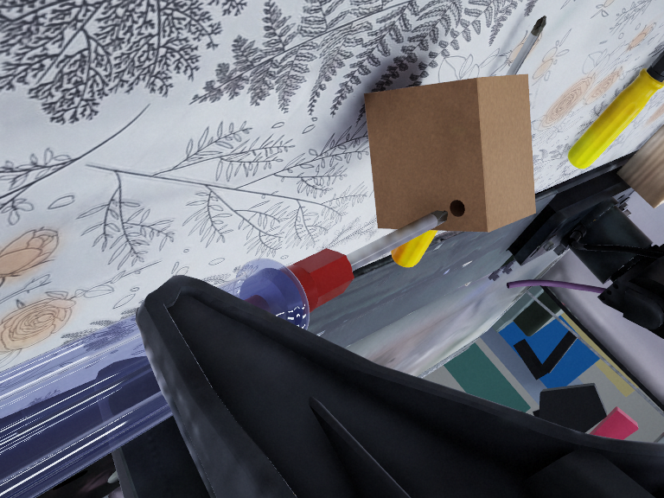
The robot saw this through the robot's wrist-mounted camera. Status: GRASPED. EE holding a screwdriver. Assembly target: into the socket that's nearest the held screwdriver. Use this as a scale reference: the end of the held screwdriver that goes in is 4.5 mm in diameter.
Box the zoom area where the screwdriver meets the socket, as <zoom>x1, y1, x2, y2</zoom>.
<zoom>380, 140, 510, 270</zoom>
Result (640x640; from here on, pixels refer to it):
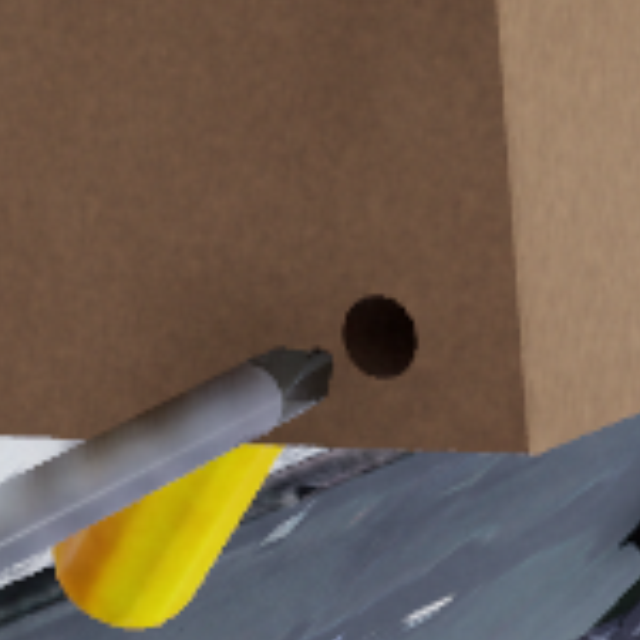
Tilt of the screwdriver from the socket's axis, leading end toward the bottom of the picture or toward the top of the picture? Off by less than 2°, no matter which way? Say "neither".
Up
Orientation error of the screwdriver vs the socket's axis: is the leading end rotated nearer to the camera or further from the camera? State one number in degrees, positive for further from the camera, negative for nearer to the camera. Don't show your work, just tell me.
2
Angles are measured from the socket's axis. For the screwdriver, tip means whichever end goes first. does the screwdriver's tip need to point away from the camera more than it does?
no
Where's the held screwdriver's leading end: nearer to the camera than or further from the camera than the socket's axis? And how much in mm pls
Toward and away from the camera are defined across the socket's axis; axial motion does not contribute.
Nearer, 1.9 mm
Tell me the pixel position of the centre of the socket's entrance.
(379, 337)
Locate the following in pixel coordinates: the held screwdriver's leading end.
(326, 360)
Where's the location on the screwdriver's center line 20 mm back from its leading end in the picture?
(165, 442)
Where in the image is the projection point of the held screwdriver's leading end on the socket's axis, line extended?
(301, 363)
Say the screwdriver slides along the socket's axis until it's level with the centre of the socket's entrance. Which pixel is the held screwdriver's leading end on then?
(403, 334)
